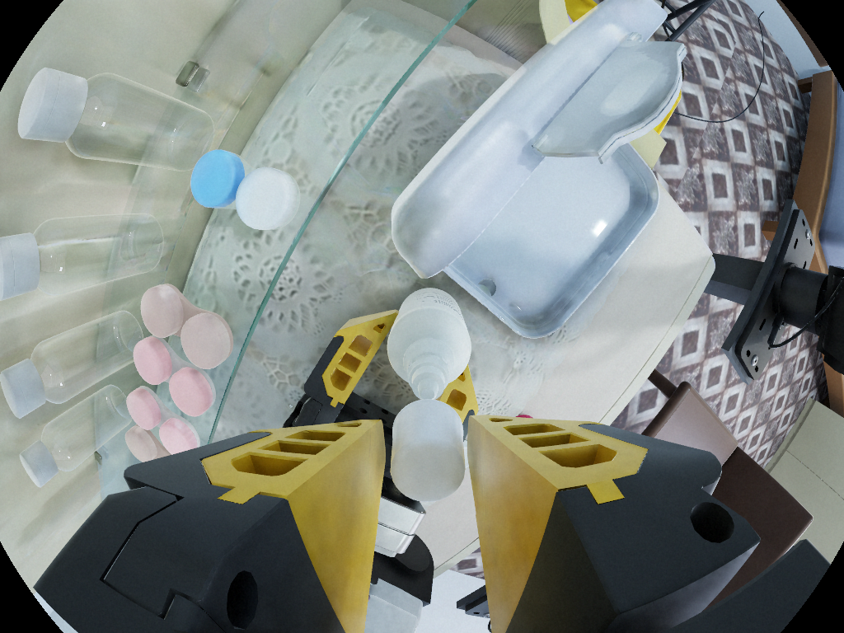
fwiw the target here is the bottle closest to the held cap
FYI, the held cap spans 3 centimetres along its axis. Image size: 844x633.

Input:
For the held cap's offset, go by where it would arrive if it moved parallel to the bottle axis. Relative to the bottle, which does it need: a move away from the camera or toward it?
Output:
toward
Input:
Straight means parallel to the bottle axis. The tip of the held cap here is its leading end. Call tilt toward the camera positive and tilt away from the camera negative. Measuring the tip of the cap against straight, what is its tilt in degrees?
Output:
-13°
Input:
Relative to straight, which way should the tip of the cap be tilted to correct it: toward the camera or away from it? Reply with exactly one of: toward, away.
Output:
toward
